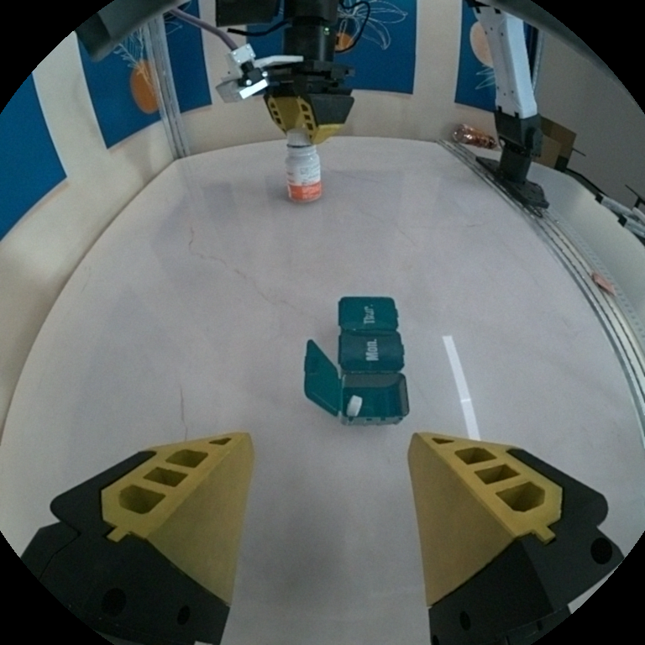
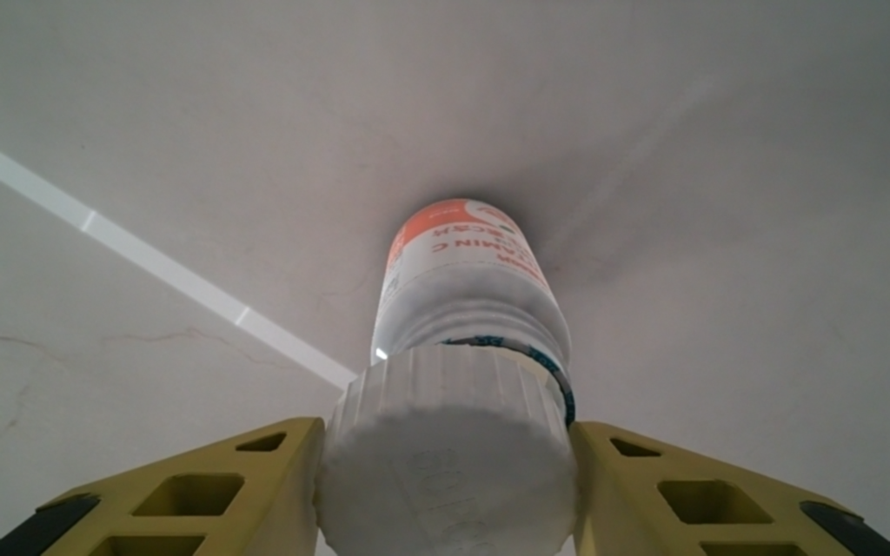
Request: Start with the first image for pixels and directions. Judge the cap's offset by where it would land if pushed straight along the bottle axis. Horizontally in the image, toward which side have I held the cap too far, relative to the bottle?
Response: The right.
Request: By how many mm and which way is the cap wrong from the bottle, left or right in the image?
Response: 5 mm right
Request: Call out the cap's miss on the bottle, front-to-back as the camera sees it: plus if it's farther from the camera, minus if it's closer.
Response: -4 mm
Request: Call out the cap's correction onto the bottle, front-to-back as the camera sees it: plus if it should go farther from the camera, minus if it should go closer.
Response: +4 mm
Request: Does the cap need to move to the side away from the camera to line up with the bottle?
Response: Yes
